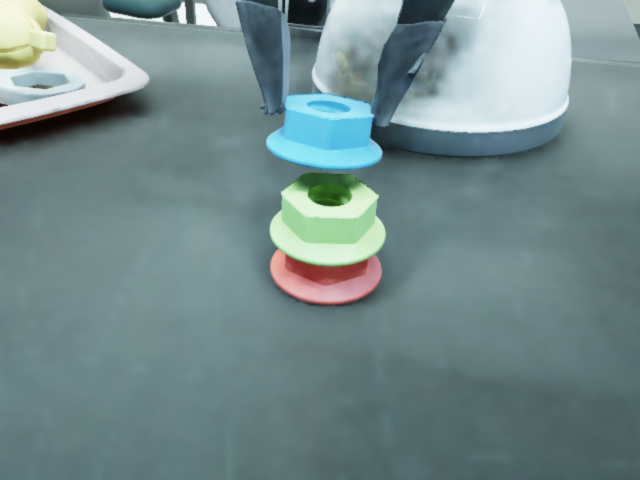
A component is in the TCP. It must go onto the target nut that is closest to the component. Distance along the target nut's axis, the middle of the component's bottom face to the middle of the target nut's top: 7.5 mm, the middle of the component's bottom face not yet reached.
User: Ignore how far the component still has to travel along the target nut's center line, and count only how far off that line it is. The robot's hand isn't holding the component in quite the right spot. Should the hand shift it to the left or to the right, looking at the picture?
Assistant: It should shift it to the right.

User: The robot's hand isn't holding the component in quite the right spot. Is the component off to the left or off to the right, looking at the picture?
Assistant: It's off to the left.

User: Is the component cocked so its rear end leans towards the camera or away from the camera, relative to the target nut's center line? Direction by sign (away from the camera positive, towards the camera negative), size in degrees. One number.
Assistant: 7

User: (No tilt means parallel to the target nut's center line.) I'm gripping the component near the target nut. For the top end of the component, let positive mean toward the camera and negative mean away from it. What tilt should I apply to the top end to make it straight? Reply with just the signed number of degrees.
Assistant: 7

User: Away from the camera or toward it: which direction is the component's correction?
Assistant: Toward the camera.

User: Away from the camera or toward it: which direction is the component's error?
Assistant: Away from the camera.
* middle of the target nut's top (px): (329, 194)
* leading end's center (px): (324, 149)
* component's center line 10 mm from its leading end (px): (327, 116)
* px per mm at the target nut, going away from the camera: 1.8
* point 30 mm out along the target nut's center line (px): (336, 92)
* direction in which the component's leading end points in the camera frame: [-0.10, 0.88, 0.45]
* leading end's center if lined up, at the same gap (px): (331, 170)
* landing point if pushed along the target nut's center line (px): (322, 172)
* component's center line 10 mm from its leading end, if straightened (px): (325, 118)
